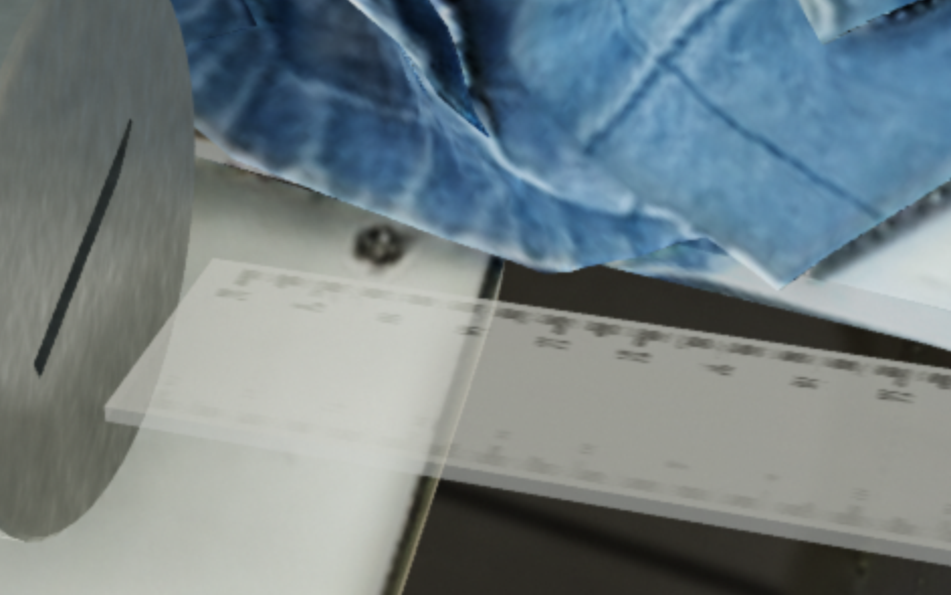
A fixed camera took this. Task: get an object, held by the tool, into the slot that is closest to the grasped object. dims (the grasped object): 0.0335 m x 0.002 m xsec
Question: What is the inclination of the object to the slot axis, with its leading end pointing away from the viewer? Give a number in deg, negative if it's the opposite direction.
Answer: 1

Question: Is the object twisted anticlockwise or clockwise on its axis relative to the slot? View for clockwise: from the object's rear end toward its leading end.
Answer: Clockwise

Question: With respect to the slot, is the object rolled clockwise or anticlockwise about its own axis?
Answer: Clockwise

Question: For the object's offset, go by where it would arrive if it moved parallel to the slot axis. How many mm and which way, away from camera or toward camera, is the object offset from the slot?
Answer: 16.2 mm away from the camera.

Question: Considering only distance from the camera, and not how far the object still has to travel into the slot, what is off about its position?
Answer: It is too far from the camera

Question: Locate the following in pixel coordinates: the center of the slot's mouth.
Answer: (86, 245)

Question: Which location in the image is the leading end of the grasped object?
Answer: (161, 336)

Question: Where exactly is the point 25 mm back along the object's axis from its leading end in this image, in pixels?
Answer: (358, 368)

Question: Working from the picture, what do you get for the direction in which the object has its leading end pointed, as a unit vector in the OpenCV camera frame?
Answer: [-0.94, -0.13, 0.33]

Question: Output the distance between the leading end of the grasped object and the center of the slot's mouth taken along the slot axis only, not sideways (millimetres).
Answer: 4.8

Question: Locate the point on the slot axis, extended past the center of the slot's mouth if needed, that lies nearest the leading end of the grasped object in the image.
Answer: (124, 251)

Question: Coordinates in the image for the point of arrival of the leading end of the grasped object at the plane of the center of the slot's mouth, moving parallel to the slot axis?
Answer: (124, 330)
